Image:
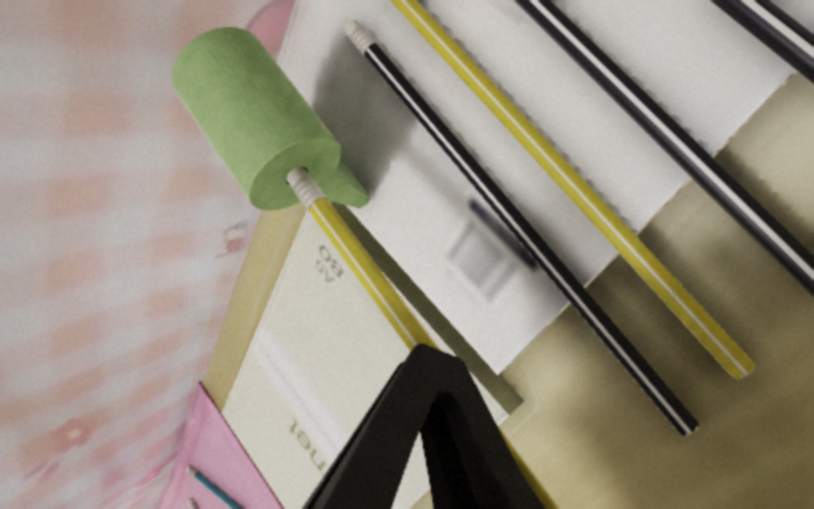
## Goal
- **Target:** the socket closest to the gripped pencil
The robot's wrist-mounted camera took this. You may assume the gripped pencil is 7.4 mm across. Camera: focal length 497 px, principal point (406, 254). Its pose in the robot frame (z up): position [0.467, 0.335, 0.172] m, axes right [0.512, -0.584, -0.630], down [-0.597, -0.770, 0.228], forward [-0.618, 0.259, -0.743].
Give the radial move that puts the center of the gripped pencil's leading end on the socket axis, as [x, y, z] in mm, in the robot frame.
[-1.7, 0.0, -1.9]

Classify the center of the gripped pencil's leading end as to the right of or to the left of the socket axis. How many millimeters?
0.2 mm left

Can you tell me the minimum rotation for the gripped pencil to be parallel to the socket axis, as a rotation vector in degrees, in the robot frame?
[4, 0, -5]

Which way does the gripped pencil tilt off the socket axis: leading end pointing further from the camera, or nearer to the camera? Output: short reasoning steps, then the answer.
If it were straight, the gripped pencil would be seen about 60° from end-on
It's seen about 54° from end-on
Its tail end leans 60 - 54 = 6° nearer to the camera, so its leading end points further from the camera
=> Further

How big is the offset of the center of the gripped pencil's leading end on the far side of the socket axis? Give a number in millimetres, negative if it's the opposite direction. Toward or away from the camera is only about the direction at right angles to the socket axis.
-2.6
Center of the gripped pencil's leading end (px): (294, 173)
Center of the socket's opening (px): (297, 176)
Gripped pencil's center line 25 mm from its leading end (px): (334, 227)
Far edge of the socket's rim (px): (300, 181)

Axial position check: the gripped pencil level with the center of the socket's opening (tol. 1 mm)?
Yes
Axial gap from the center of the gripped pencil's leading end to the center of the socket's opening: 0.3 mm
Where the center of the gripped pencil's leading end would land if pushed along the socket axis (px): (294, 173)
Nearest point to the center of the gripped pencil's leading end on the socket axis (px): (297, 176)
